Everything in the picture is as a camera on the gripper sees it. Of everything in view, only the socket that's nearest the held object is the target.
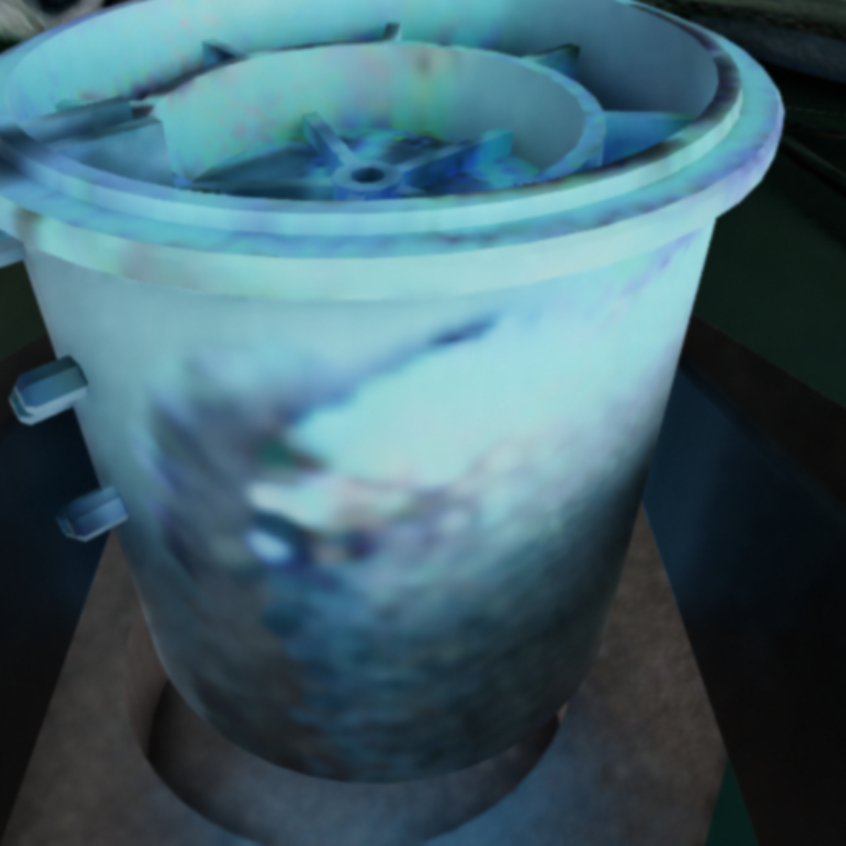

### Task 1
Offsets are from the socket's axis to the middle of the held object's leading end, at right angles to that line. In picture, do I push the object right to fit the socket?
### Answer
No
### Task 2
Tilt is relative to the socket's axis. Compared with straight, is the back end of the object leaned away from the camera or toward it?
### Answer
Toward the camera
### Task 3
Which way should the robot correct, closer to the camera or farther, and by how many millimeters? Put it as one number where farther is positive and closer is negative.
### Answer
+4 mm
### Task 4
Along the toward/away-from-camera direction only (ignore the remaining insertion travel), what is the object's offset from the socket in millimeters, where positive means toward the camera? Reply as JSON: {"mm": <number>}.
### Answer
{"mm": 4}
